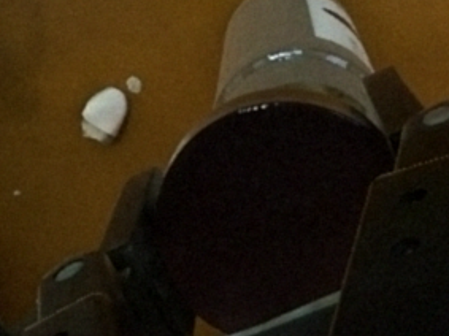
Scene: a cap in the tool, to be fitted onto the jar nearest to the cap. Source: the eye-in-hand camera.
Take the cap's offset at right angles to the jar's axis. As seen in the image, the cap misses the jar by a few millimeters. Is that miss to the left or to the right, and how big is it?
To the left, 4 mm
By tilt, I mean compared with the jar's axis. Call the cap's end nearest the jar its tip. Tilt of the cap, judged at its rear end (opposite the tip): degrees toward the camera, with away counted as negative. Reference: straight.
9°
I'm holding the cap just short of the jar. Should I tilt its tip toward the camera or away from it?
Toward the camera.
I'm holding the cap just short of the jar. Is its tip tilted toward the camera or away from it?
Away from the camera.
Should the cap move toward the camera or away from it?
away
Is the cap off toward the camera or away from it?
toward
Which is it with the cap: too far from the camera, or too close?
Too close to the camera, 4 mm.
